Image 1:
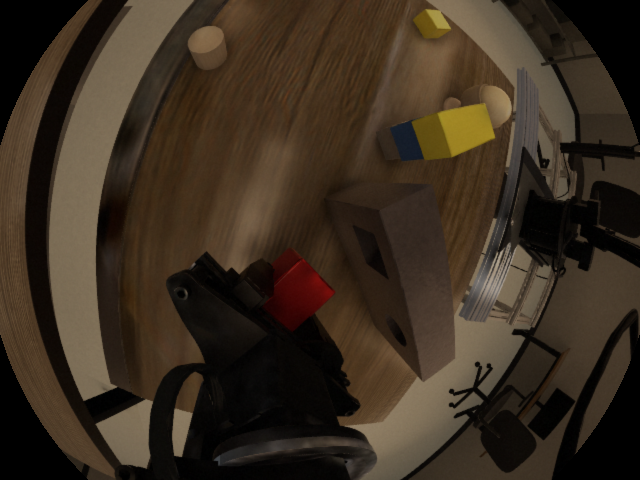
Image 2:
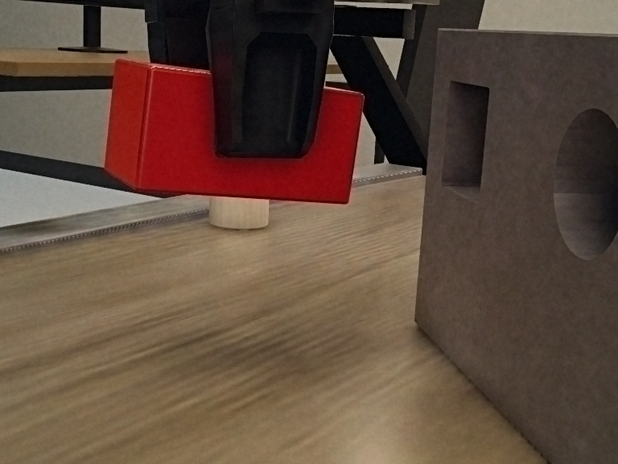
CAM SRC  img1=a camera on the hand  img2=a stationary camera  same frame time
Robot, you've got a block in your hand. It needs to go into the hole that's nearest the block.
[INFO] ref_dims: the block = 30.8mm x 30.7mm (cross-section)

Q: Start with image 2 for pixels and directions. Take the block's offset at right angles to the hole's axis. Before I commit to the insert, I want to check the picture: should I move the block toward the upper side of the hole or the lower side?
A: Move it toward the upper side in the picture.
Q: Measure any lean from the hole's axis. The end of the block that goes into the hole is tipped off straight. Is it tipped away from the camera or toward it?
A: away
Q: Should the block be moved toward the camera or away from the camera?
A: toward the camera
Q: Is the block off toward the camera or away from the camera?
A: away from the camera
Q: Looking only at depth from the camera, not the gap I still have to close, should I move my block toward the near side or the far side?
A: Toward the near side.
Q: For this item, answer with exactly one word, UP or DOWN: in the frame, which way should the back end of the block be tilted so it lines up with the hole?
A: DOWN
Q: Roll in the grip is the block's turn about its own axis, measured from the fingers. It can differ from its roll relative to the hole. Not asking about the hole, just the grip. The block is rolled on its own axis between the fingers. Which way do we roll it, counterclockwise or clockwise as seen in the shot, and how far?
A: Counterclockwise, 5°
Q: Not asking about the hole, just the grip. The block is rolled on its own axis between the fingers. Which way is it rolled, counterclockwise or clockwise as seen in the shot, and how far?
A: Clockwise, 5°
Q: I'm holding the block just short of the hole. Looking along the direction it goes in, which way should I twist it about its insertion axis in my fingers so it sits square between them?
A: Counterclockwise
